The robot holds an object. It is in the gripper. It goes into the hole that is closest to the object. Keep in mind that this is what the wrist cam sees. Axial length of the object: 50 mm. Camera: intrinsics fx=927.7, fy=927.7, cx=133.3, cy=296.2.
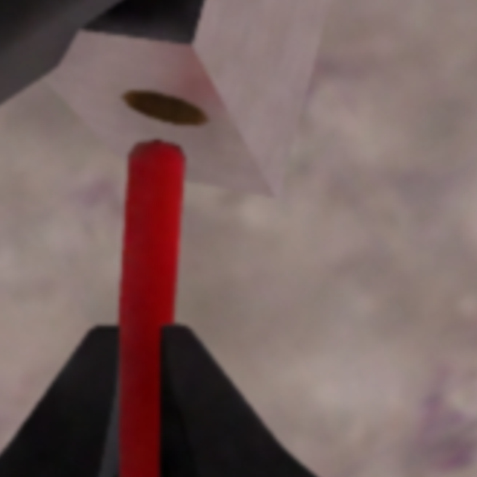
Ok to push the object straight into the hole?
No. Swing the object's rear end 12.1 deg left and 14.8 deg to the near side, pivoting on its leading end. Shift the object 2.9 mm to the near side. Then guide it straight in.
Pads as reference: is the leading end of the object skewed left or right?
right
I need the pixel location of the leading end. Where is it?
[158, 139]
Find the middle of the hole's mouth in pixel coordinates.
[165, 108]
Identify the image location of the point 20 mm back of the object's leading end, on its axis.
[146, 319]
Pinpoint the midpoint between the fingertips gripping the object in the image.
[139, 368]
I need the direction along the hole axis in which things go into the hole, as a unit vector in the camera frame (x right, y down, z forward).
[0.27, -0.96, 0.10]
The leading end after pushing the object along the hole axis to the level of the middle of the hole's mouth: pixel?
[164, 116]
